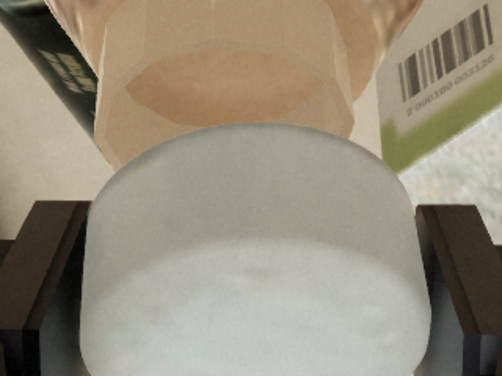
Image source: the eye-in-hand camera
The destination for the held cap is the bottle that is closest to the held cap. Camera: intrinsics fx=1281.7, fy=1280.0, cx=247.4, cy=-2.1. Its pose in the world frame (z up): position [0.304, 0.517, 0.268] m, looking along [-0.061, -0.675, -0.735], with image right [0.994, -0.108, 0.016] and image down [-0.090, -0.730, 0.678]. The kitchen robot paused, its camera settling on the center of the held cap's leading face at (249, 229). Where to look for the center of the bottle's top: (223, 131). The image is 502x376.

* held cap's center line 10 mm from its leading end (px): (253, 299)
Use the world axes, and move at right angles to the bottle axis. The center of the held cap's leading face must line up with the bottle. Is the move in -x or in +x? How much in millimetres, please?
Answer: -x, 3.0 mm
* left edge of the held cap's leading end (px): (85, 235)
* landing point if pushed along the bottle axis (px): (247, 132)
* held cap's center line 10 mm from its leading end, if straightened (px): (251, 300)
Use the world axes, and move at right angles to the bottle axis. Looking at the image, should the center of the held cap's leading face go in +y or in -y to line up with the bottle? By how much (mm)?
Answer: +y, 0.5 mm
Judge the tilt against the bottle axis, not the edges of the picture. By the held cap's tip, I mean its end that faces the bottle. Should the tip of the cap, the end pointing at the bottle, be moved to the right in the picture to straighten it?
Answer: Yes
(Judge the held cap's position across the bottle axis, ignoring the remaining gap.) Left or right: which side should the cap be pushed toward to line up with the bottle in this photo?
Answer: left
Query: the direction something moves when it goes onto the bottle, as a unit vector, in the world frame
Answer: [0.00, 0.00, -1.00]
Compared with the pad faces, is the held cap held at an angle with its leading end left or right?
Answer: left
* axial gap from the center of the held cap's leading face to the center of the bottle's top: 15.3 mm
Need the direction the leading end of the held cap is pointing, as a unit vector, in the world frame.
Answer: [-0.03, -0.01, -1.00]
